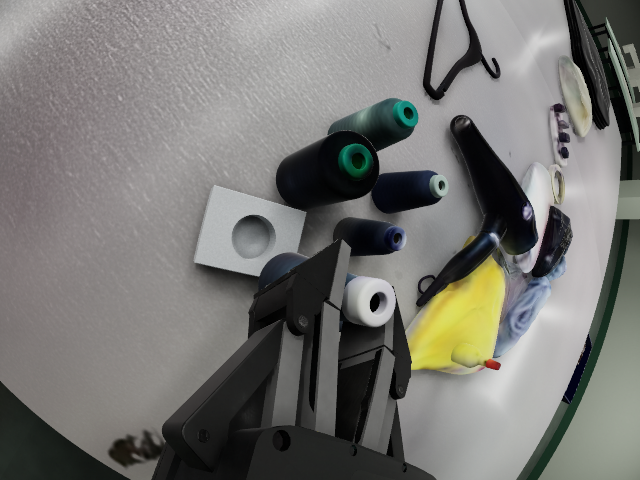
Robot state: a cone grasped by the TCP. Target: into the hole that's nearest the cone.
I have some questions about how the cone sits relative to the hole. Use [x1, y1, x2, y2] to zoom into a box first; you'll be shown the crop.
[170, 140, 450, 420]
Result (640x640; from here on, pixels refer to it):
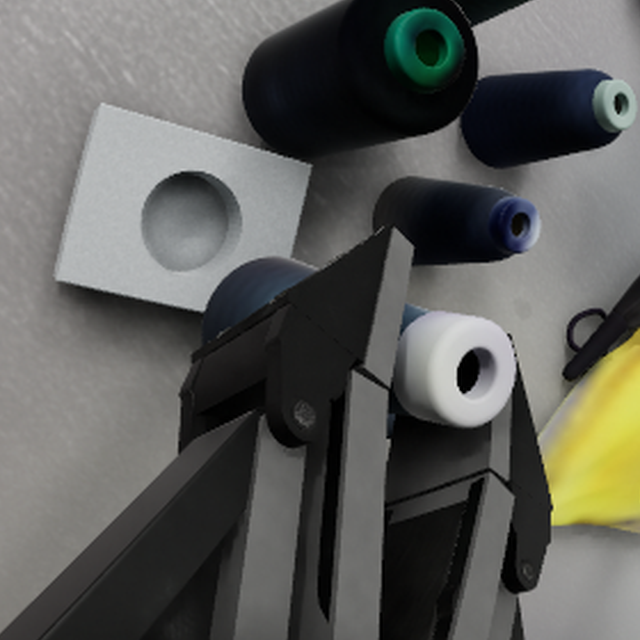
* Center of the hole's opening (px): [192, 223]
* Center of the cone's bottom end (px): [270, 332]
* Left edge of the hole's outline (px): [140, 223]
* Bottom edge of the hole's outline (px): [192, 275]
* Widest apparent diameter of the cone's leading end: 148 px
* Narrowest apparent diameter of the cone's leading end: 136 px
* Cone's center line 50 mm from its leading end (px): [359, 351]
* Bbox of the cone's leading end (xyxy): [199, 257, 336, 405]
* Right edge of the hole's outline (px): [242, 222]

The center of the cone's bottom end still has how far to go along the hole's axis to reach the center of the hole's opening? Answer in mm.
Hard to tell from nearly end-on: probably 94 to 124 mm. A look from the side would help.
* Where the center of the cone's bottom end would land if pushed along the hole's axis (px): [185, 291]
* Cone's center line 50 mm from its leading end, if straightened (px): [349, 368]

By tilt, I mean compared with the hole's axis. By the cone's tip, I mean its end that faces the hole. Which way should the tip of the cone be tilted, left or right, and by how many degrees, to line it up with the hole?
Right, 3 degrees

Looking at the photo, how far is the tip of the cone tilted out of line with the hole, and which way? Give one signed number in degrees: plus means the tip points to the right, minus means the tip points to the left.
-3°

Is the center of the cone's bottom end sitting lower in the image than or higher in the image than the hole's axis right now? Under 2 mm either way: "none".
Lower

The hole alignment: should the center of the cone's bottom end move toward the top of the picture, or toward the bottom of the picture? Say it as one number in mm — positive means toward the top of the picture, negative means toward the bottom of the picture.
28

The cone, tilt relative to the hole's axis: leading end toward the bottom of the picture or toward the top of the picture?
Down

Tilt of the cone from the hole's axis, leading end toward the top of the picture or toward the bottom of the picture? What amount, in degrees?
Down, 4°
